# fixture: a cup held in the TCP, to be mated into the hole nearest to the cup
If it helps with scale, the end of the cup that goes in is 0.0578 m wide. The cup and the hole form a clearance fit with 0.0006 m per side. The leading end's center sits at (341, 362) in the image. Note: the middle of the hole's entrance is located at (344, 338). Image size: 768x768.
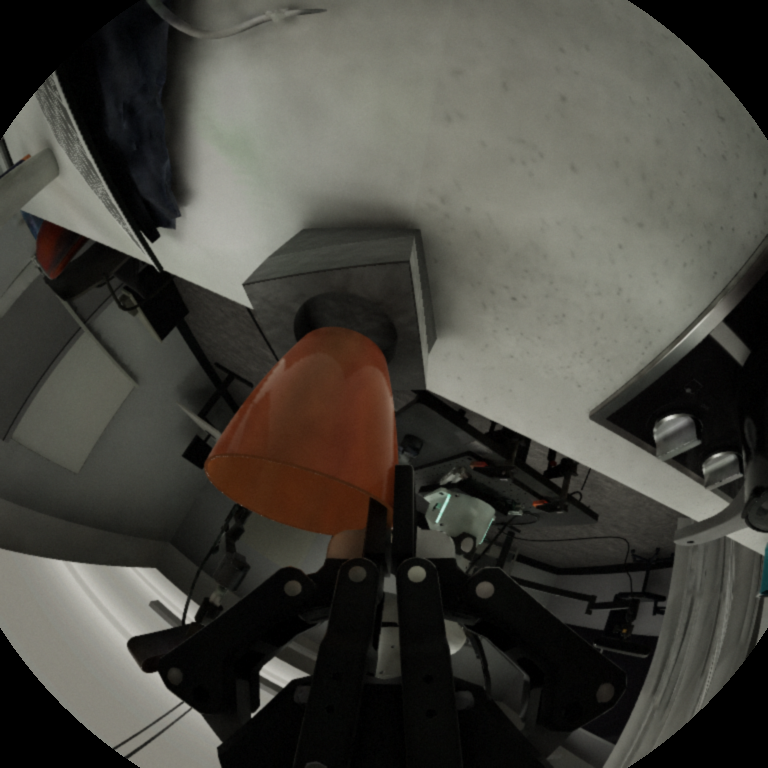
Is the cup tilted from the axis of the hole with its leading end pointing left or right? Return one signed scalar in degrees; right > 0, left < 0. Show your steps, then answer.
Leading end at (341, 362)
50 mm back along its center line: (315, 443)
If it were straight, that would be at (314, 443)
The difference has a component of 0.9 px right
At about 2.32 px/mm, that's 0.9 / 2.32 = 0.4 mm
Its rear end leans asin(0.4 / 50) = 0° that way
Final answer: 0

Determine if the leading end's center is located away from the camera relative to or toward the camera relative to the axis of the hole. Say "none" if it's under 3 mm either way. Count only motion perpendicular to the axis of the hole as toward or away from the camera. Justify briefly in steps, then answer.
Leading end at (341, 362), hole at (344, 338)
Gap along the axis ≈ 13.9 mm
Pushed straight in, it lands at (347, 345)
Its miss has a component of 6.2 px away from the camera
Scale that way ≈ 1.33 px/mm
Offset = 6.2 / 1.33 = 4.7 mm
Final answer: Away
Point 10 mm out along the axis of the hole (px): (339, 349)
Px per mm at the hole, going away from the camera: 1.4
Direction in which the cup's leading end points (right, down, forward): [0.14, -0.73, 0.67]
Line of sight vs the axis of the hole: 42°
